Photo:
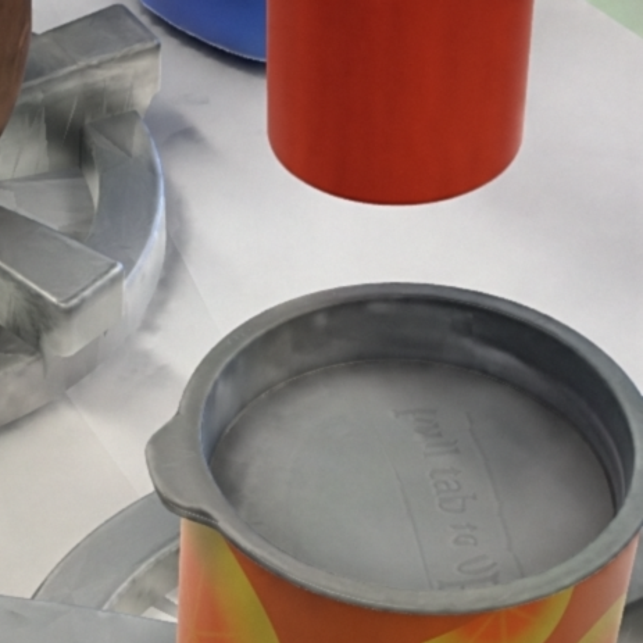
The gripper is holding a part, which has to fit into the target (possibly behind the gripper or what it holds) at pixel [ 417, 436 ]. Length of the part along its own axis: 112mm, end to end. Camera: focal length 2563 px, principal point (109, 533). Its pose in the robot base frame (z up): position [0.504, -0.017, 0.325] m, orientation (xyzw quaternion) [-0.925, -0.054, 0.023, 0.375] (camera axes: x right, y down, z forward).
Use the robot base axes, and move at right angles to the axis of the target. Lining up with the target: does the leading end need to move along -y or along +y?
-y
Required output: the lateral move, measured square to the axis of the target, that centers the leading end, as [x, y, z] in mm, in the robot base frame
[6.6, -24.6, 0.0]
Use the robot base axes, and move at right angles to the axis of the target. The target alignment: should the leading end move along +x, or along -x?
+x
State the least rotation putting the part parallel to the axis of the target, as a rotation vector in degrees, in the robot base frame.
[4, 3, 0]
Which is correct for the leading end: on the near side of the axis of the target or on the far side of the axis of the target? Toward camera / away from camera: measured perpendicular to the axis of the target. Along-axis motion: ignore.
Far side
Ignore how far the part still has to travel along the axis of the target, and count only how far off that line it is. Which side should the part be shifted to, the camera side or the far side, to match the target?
The camera side, 24 mm.
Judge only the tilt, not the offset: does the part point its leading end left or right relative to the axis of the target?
Right
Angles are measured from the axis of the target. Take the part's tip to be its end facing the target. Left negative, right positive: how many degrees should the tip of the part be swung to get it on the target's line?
-3°
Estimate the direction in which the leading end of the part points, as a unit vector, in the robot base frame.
[0.05, -0.08, -1.00]
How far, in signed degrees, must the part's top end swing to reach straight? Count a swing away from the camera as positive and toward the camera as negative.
-4°
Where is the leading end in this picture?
(394, 140)
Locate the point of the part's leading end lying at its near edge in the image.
(385, 211)
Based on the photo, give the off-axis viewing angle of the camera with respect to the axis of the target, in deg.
47 deg
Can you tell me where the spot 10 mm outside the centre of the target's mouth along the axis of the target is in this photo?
(423, 382)
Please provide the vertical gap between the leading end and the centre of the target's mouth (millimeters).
31 mm
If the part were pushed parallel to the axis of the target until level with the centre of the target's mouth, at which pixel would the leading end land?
(377, 314)
